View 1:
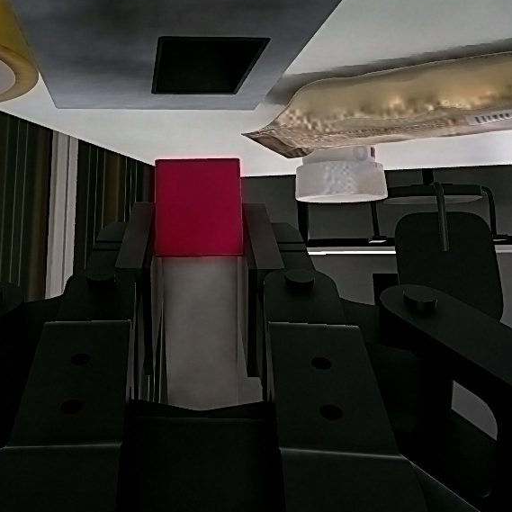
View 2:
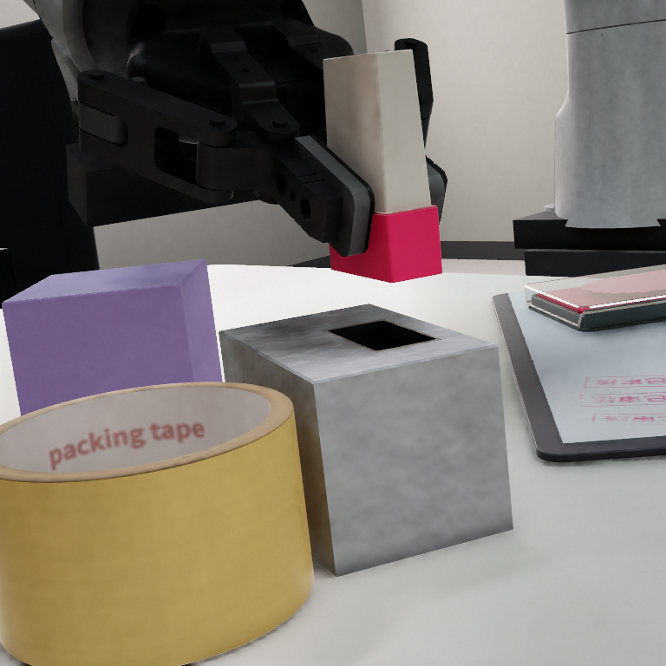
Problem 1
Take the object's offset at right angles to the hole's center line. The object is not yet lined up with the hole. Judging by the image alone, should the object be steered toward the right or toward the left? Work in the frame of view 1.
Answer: Toward the right
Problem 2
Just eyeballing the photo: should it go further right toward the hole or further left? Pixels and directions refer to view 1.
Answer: It should go further right.
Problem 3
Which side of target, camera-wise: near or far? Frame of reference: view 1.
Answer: Far.
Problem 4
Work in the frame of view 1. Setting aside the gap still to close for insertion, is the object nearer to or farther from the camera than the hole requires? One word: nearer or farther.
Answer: farther
